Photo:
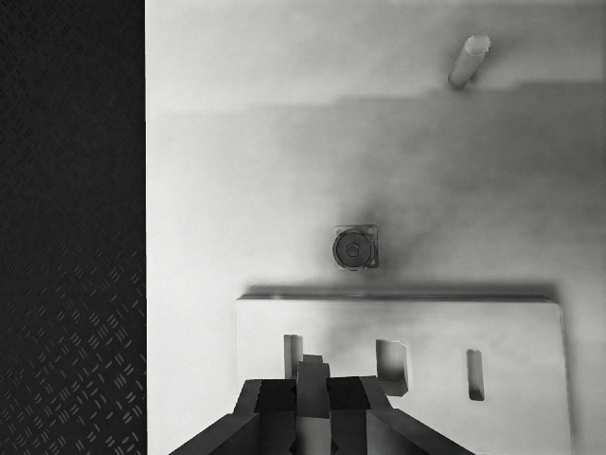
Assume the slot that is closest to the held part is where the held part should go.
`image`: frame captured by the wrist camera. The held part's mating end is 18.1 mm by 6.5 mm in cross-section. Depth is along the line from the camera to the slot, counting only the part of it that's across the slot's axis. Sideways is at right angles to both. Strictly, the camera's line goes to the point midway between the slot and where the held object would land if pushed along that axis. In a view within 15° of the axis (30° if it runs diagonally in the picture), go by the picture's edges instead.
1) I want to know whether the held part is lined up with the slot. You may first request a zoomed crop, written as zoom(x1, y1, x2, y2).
zoom(210, 275, 390, 455)
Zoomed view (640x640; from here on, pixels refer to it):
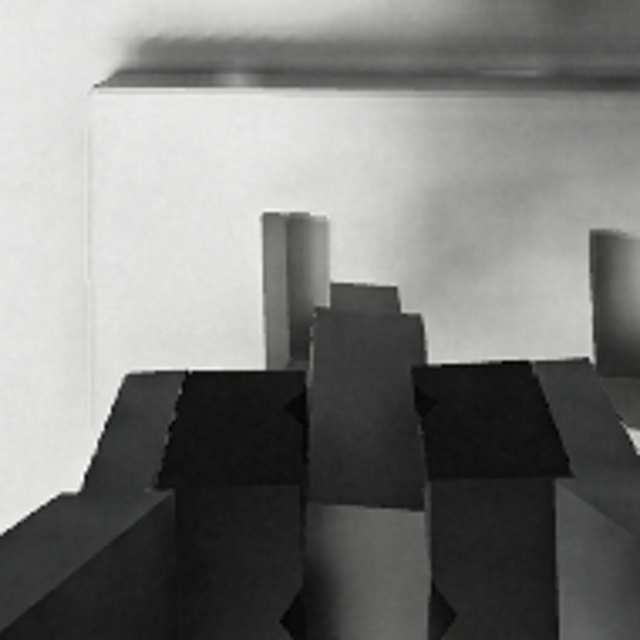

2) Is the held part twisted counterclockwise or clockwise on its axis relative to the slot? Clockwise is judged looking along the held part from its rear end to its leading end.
clockwise

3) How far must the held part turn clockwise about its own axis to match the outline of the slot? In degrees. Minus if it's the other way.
-6

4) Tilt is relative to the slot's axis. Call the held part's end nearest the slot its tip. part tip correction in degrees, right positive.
11

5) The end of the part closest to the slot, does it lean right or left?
It leans left.

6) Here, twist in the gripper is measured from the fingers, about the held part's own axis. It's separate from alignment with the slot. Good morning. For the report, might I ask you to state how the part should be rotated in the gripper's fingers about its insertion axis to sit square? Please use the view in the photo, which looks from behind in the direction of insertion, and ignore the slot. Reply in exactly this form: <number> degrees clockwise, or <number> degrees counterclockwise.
6 degrees counterclockwise

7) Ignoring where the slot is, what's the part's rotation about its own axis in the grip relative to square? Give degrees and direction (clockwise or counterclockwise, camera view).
6° clockwise

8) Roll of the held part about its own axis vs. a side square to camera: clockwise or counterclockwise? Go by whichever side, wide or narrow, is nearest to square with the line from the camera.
clockwise

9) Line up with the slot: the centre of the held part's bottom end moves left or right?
left

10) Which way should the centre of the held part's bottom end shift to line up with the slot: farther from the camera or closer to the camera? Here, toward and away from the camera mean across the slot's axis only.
farther

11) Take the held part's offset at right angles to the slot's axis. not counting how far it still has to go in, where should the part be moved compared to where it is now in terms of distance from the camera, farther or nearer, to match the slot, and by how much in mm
farther, 4.2 mm
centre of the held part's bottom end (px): [357, 380]
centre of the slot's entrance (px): [297, 308]
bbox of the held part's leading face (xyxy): [316, 281, 398, 479]
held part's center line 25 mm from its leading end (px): [365, 570]
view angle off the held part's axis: 28°
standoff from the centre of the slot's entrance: 14.1 mm
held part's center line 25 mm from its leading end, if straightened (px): [289, 558]
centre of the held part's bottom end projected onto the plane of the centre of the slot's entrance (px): [382, 315]
